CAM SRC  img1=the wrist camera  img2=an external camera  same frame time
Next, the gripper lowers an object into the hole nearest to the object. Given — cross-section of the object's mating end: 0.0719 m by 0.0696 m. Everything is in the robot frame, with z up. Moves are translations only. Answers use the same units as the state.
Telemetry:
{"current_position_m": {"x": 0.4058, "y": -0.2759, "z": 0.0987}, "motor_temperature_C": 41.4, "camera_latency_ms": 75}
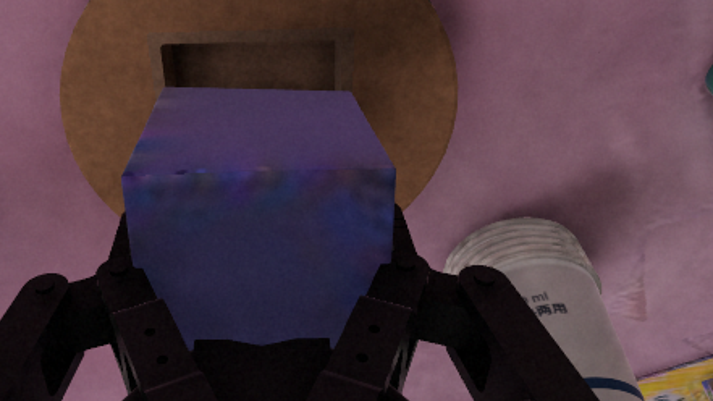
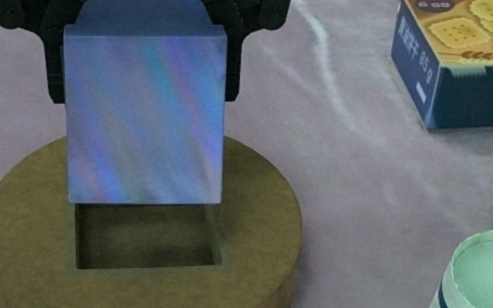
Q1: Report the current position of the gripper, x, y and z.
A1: {"x": 0.4058, "y": -0.2759, "z": 0.0987}

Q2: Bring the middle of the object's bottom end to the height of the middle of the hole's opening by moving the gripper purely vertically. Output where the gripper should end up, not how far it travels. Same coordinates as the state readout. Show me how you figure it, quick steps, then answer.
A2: Now at {"x": 0.4058, "y": -0.2759, "z": 0.0987}
Move by {"x": 0.0000, "y": 0.0000, "z": -0.0338}
x: 0.4058 + 0.0000 = 0.4058
y: -0.2759 + 0.0000 = -0.2759
z: 0.0987 - 0.0338 = 0.0649
So: {"x": 0.4058, "y": -0.2759, "z": 0.0649}
